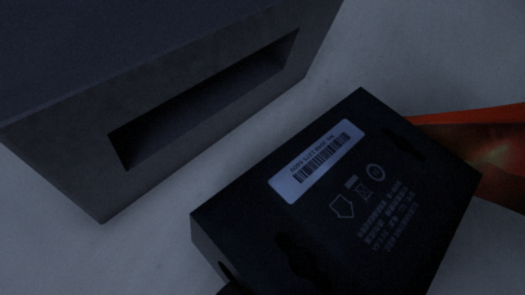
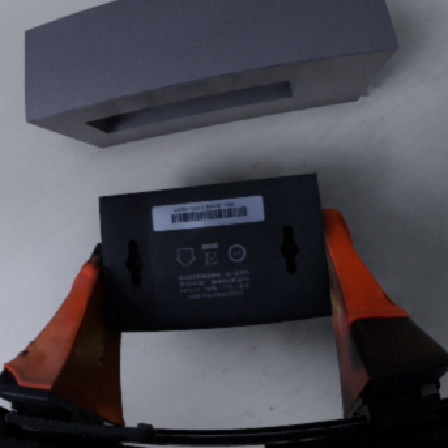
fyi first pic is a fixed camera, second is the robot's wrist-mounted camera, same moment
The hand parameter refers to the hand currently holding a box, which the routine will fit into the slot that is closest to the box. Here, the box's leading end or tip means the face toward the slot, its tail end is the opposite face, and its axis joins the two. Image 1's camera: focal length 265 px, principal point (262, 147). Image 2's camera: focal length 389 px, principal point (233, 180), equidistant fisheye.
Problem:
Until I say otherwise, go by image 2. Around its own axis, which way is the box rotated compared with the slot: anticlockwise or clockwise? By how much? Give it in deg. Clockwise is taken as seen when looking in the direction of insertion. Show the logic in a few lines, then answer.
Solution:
Across its leading end, its midline runs from (109, 200) to (312, 178)
Matched to the slot, that would run from (111, 200) to (312, 177)
So it's rolled about 3° clockwise
Answer: 3 degrees clockwise
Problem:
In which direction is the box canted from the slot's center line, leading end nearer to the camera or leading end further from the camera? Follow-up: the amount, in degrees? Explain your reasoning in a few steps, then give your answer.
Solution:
If it were straight, the box would be seen about 86° from end-on
It's seen about 81° from end-on
Its tail end leans 86 - 81 = 5° nearer to the camera, so its leading end points further from the camera
Answer: 5 degrees further
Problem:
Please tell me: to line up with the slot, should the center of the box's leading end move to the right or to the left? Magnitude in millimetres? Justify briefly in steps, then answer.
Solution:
Leading end at (207, 189), slot at (191, 107)
Gap along the axis ≈ 32.8 mm
Pushed straight in, it lands at (195, 108)
Its miss has a component of 3.8 px to the right
Scale that way ≈ 2.5 px/mm
Offset = 3.8 / 2.5 = 1.5 mm
Answer: 1.5 mm left
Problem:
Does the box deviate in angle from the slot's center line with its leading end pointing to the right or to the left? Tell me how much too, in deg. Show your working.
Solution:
Leading end at (207, 189)
50 mm back along its center line: (220, 317)
If it were straight, that would be at (229, 313)
The difference has a component of 8.8 px to the left
At about 2.56 px/mm, that's 8.8 / 2.56 = 3.4 mm
Its tail end leans asin(3.4 / 50) = 4° that way, so its leading end points to the right
Answer: 4 degrees right
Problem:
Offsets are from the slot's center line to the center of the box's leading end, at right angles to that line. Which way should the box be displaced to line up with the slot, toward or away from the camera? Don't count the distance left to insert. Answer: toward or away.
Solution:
toward
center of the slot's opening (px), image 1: (222, 91)
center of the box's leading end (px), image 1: (287, 153)
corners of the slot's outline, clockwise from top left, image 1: (106, 134), (300, 26), (283, 69), (126, 172)
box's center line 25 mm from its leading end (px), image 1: (342, 204)
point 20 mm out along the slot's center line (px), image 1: (261, 127)
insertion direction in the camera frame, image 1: [-0.71, -0.67, 0.20]
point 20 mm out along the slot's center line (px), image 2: (198, 156)
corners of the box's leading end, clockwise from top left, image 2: (98, 196), (316, 172), (308, 182), (119, 203)
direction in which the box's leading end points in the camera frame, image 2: [-0.10, -0.98, 0.17]
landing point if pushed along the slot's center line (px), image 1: (224, 95)
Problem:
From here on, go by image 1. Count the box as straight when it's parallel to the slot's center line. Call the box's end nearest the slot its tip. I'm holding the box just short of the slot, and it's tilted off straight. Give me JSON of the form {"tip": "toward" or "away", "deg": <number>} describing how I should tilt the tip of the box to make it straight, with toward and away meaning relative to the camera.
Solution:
{"tip": "toward", "deg": 6}
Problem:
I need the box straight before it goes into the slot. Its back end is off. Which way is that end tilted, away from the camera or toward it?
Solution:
Toward the camera.
